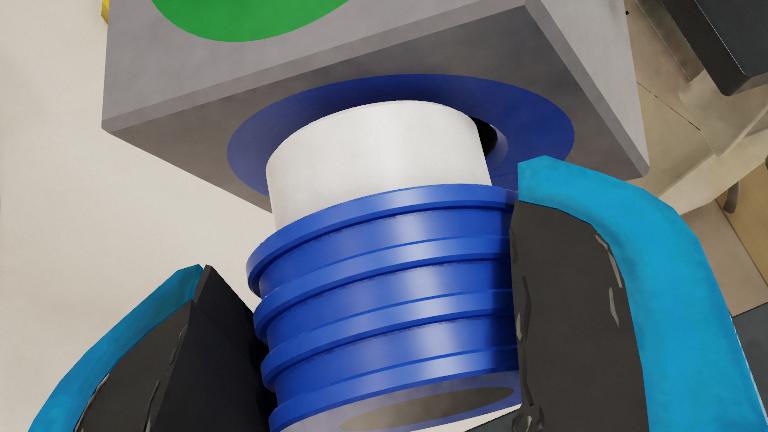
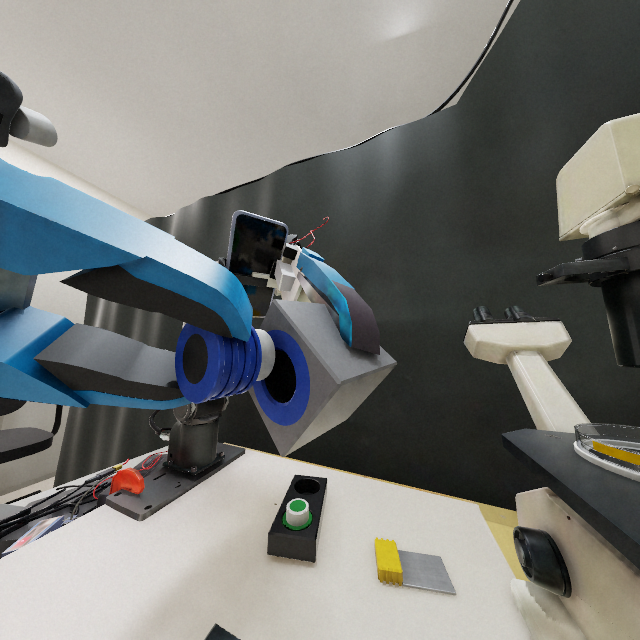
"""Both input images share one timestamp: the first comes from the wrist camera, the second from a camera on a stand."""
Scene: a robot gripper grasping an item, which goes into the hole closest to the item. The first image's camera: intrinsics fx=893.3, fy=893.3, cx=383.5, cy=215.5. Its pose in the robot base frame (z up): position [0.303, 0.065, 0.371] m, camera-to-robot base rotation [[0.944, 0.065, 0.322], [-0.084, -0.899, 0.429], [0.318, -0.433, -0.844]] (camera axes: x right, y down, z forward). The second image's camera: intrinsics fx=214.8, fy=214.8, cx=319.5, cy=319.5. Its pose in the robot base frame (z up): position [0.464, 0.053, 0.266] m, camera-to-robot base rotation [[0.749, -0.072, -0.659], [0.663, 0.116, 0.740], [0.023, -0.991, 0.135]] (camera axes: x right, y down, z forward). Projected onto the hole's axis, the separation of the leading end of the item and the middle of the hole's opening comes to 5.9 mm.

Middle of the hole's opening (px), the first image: x=400, y=156
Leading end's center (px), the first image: x=371, y=151
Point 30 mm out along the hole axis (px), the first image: x=410, y=331
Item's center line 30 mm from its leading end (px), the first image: x=412, y=345
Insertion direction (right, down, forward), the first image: [-0.05, -0.94, 0.33]
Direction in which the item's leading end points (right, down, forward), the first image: [-0.20, -0.92, 0.35]
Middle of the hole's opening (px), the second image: x=276, y=376
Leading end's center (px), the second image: x=258, y=354
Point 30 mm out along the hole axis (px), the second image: x=229, y=387
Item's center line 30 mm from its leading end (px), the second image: x=212, y=357
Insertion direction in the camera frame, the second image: [0.66, 0.01, 0.75]
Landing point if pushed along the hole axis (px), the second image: x=266, y=353
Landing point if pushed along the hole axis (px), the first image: x=369, y=115

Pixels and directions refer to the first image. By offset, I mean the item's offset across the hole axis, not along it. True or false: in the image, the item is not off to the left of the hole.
False

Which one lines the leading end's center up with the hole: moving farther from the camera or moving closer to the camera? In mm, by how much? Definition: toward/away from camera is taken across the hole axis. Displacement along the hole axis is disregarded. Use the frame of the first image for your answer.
Farther, 16.5 mm

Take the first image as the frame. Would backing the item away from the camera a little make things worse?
No

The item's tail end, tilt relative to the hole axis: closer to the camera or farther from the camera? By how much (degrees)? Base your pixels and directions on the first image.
Closer, 1°

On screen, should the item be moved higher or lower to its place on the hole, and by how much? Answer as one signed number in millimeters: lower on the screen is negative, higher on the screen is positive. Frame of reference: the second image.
-15.4 mm
